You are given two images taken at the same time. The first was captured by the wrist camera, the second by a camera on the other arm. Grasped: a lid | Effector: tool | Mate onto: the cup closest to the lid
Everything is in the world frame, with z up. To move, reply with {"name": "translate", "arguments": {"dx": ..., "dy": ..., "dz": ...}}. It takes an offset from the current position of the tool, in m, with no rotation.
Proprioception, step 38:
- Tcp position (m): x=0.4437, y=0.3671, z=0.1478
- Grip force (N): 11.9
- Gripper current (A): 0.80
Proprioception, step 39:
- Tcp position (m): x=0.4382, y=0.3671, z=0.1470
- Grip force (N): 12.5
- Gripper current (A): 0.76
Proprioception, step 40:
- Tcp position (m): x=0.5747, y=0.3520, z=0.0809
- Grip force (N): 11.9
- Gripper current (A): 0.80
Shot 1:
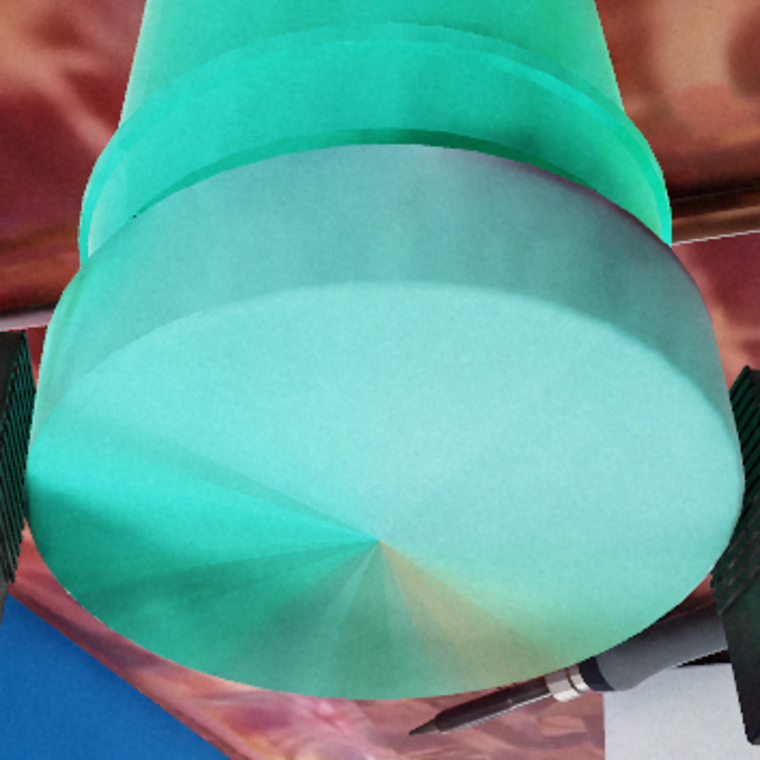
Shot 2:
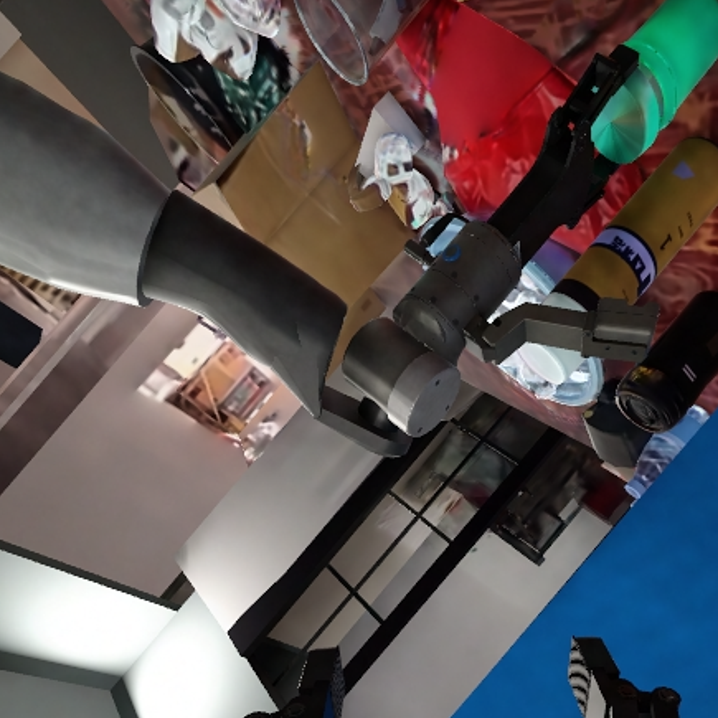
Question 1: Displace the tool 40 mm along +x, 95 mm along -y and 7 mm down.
{"name": "translate", "arguments": {"dx": 0.0400, "dy": -0.0950, "dz": -0.0070}}

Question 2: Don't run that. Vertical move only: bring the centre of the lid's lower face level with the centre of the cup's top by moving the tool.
{"name": "translate", "arguments": {"dx": 0.0000, "dy": 0.0000, "dz": -0.0091}}

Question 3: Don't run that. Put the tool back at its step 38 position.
{"name": "translate", "arguments": {"dx": -0.1310, "dy": 0.0151, "dz": 0.0669}}
